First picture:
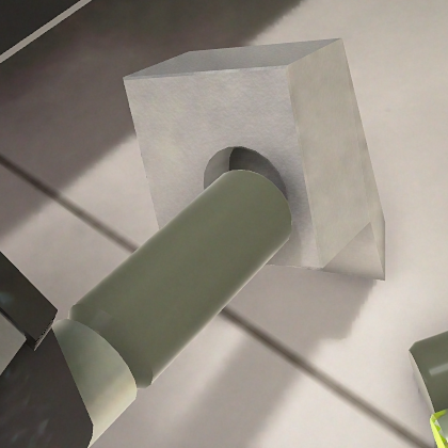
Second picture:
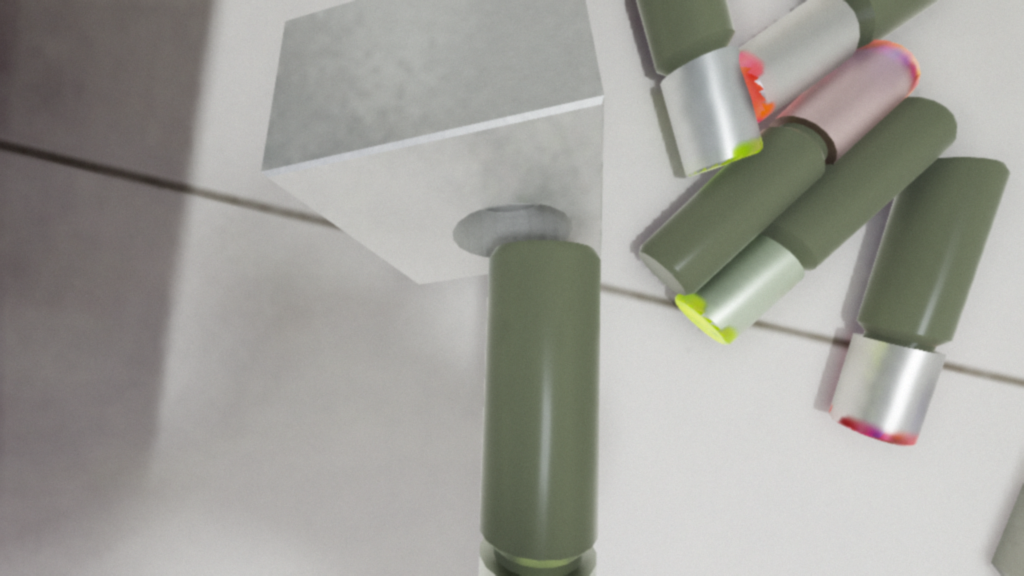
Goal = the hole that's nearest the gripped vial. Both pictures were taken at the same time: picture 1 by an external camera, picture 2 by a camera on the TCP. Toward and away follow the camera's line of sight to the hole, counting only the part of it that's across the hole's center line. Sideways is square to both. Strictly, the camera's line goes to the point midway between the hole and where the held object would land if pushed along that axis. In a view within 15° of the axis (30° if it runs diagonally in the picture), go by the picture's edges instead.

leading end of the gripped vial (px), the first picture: (258, 204)
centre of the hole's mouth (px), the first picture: (244, 192)
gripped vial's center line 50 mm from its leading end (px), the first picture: (97, 359)
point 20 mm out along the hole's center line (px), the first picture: (194, 228)
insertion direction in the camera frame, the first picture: [0.44, -0.36, 0.82]
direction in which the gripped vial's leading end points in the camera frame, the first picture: [0.53, -0.54, 0.66]
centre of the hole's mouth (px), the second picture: (512, 234)
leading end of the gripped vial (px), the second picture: (544, 250)
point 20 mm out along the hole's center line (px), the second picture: (522, 343)
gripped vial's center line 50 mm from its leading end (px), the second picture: (537, 544)
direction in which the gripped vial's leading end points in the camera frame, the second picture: [0.03, -1.00, 0.09]
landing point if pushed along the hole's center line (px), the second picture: (542, 233)
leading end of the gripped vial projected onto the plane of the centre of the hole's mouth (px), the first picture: (266, 198)
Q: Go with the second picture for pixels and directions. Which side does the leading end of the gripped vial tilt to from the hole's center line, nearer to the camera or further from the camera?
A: nearer
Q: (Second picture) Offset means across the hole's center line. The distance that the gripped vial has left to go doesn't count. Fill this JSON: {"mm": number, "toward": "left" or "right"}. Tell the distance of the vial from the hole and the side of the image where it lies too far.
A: {"mm": 5.4, "toward": "right"}
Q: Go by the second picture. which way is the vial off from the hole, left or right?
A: right
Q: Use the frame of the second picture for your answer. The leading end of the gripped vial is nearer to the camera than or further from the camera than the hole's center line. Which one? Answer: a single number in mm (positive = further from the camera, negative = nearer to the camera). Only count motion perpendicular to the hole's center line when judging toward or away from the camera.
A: +0.6
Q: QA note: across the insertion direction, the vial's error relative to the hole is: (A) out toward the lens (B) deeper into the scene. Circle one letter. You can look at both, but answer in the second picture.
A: B
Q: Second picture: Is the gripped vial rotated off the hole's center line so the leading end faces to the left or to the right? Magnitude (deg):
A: right, 7 degrees
